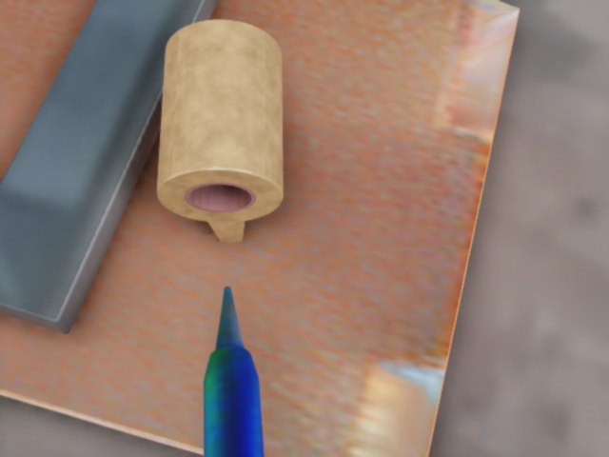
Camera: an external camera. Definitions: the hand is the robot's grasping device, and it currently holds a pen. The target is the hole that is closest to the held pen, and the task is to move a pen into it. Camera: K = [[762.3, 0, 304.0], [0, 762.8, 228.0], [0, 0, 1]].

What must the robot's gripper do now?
Swing the pen's back end 2.5° to the left and 20.3° further from the camera, pivoting on its leading end. Shift the pen 2.1 mm to the left and 8.4 mm further from the camera. Then guide it straight in.

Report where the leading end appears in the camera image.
(227, 288)

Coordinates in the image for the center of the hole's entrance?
(220, 198)

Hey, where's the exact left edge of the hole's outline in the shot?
(188, 197)

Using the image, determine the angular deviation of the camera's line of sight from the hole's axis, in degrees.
65.0

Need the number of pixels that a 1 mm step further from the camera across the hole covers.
1.7

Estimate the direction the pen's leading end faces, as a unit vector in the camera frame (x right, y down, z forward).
[-0.10, -0.73, 0.68]

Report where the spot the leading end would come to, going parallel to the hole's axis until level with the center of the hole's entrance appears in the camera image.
(229, 183)
